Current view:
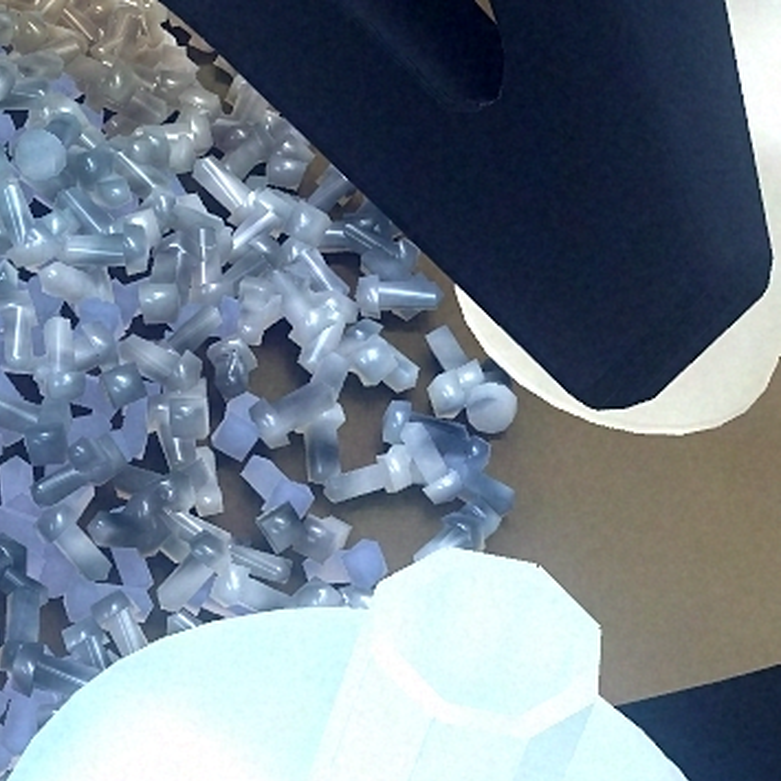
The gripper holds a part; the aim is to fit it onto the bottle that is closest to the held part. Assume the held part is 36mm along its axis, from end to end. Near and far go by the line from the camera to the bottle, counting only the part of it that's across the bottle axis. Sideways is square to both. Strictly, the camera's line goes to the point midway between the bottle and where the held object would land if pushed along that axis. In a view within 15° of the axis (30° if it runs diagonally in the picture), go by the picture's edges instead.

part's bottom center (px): (614, 310)
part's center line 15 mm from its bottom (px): (717, 99)
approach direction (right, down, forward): [-0.12, 0.61, 0.78]
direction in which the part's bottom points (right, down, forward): [-0.22, 0.64, 0.74]
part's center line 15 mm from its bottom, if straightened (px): (691, 106)
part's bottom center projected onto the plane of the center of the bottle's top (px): (514, 577)
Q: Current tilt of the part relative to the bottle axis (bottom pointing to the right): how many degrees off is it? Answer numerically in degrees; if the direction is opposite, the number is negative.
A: -4
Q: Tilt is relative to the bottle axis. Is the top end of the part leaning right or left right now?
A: Right
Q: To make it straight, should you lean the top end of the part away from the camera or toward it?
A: toward
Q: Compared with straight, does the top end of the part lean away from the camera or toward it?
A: away
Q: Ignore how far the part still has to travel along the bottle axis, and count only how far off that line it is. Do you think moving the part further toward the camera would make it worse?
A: No
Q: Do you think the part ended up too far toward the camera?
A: No
